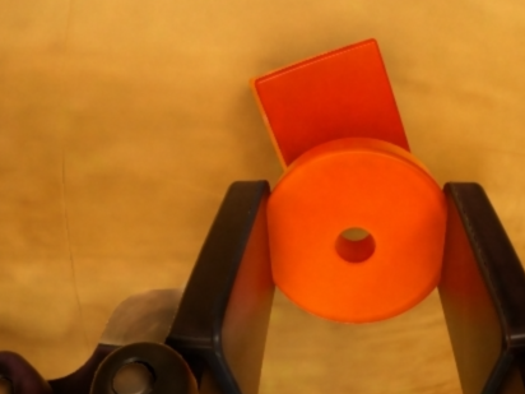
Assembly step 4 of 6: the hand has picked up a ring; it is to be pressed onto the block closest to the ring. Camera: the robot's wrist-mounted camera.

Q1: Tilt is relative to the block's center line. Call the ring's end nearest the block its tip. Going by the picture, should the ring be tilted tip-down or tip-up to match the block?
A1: tip-down

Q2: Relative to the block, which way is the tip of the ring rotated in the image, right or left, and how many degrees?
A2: Right, 17 degrees

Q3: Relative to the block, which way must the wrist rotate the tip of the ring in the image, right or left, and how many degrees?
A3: Left, 17 degrees

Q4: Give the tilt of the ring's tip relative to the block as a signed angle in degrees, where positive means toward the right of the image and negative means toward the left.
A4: +17°

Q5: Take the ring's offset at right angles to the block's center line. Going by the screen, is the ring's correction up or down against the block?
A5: The correction is up on the screen.

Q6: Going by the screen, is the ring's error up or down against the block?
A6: The error is down on the screen.

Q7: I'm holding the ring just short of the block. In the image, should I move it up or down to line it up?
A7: up
